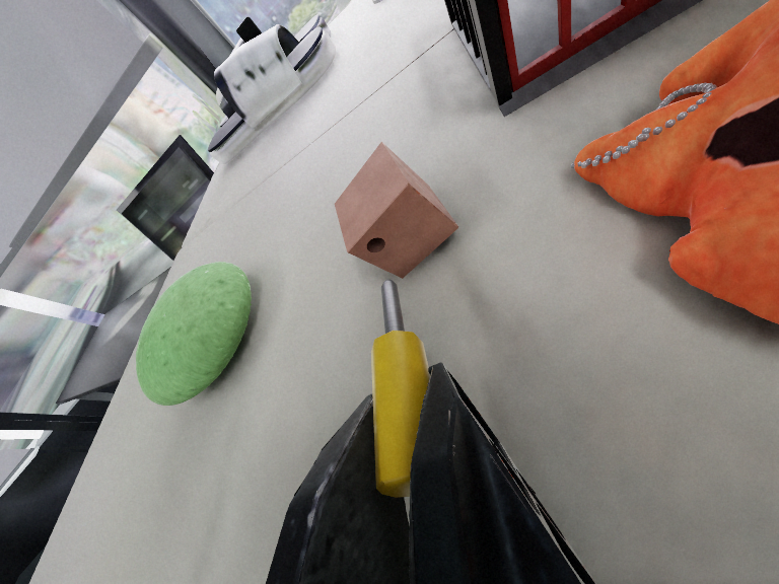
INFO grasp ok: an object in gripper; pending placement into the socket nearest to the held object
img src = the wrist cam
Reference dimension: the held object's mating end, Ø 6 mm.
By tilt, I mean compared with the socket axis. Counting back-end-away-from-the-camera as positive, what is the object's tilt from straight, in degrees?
-12 degrees
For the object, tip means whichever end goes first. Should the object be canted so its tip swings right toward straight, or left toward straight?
Left
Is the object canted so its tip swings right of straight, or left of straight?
Right
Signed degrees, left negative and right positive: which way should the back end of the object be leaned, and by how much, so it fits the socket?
+8°
